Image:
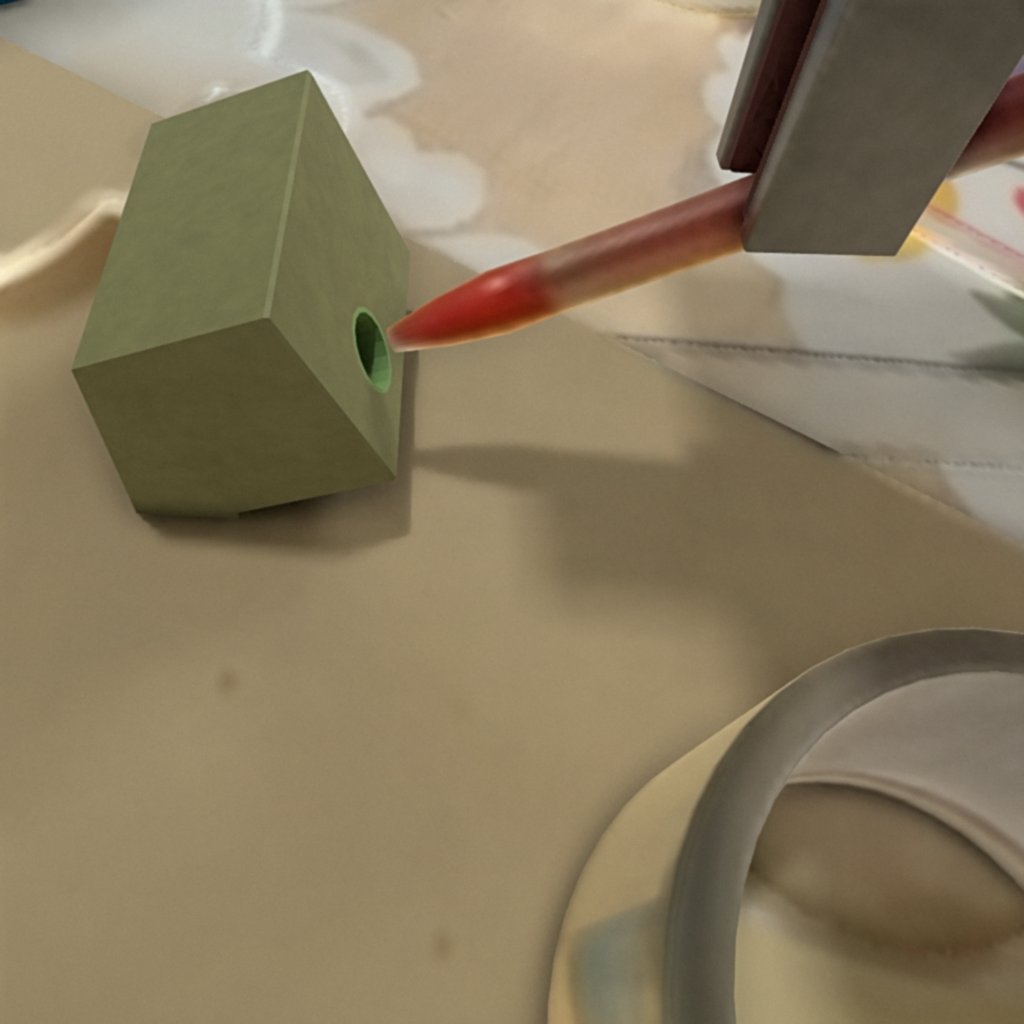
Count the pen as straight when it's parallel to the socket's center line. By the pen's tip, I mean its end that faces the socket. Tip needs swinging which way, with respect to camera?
Toward the camera.
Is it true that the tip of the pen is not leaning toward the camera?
Yes
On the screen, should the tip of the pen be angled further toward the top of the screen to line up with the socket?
Yes
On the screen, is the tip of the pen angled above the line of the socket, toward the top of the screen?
No
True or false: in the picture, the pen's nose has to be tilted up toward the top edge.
True
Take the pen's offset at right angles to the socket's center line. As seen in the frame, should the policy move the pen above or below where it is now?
Below
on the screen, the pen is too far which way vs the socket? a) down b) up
b
